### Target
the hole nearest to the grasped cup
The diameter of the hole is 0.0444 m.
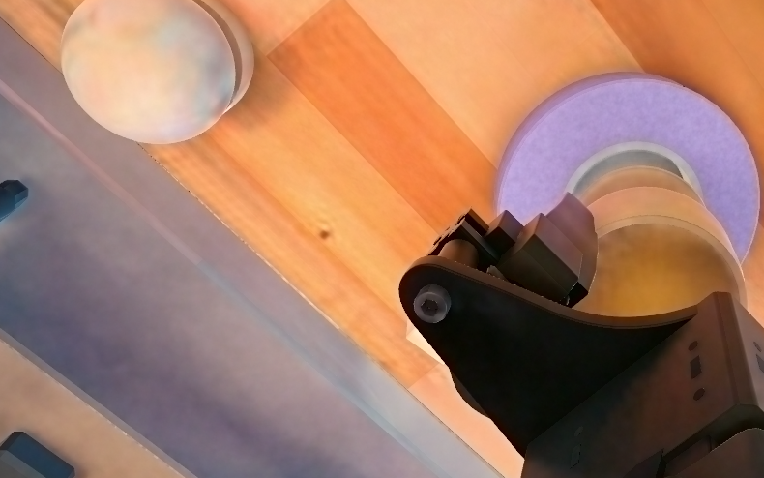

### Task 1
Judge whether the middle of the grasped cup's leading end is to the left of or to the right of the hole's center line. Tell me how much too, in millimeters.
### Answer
left, 3.9 mm
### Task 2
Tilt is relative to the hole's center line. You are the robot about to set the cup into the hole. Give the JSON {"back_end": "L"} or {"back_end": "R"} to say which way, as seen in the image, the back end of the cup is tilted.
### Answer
{"back_end": "L"}
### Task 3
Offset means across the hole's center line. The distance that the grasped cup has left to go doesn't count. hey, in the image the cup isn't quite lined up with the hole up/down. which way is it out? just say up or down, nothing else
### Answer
up
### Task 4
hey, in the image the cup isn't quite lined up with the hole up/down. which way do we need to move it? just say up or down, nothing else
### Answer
down
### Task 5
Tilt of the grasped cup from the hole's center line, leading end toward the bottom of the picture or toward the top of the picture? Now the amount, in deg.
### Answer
down, 1.3°
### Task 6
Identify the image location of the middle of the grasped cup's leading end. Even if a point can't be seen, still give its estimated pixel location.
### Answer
(639, 234)
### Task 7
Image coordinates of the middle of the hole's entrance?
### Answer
(632, 214)
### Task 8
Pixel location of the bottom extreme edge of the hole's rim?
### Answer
(631, 276)
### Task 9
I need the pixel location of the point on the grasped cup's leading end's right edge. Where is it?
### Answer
(710, 234)
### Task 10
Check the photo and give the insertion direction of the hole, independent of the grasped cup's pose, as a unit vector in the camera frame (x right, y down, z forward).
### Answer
[-0.17, -0.31, 0.94]
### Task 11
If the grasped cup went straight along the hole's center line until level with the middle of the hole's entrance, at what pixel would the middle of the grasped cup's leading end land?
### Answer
(621, 208)
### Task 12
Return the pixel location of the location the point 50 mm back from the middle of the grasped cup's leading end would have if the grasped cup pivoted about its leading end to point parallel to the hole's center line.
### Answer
(689, 303)
